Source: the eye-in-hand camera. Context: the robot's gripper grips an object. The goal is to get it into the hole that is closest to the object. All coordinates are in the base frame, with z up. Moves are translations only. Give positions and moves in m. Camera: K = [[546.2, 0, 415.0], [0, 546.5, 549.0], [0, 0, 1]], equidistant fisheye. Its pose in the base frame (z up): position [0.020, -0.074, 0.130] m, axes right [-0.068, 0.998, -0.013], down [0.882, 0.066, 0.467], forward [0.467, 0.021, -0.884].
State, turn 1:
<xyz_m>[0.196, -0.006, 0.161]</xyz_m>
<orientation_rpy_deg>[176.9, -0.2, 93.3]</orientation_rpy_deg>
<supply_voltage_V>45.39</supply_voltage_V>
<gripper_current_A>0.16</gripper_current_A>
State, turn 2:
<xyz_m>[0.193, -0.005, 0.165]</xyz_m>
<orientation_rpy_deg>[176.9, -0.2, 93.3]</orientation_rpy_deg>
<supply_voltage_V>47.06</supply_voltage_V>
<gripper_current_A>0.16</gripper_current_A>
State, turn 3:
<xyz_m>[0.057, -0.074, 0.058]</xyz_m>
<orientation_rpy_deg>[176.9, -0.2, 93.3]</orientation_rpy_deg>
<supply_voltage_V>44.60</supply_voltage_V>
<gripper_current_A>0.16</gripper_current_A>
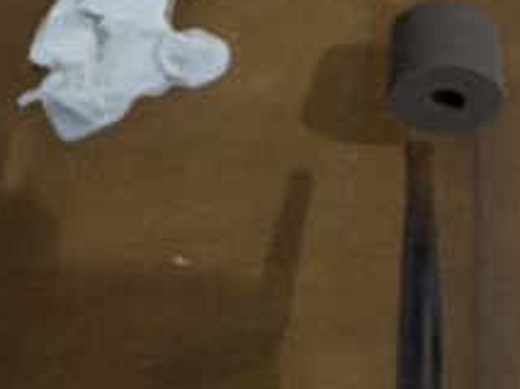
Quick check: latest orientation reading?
[176.9, -0.2, 93.3]
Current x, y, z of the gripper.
[0.057, -0.074, 0.058]
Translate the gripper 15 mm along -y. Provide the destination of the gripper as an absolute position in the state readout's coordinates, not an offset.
[0.057, -0.089, 0.058]
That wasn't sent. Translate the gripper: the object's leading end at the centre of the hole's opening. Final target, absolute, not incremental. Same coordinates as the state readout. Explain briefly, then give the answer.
Now at [0.057, -0.074, 0.058]
Move by [-0.012, 0.004, -0.008]
x: 0.057 - 0.012 = 0.045
y: -0.074 + 0.004 = -0.070
z: 0.058 - 0.008 = 0.050
So: [0.045, -0.070, 0.050]
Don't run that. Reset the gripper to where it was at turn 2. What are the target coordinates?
[0.193, -0.005, 0.165]
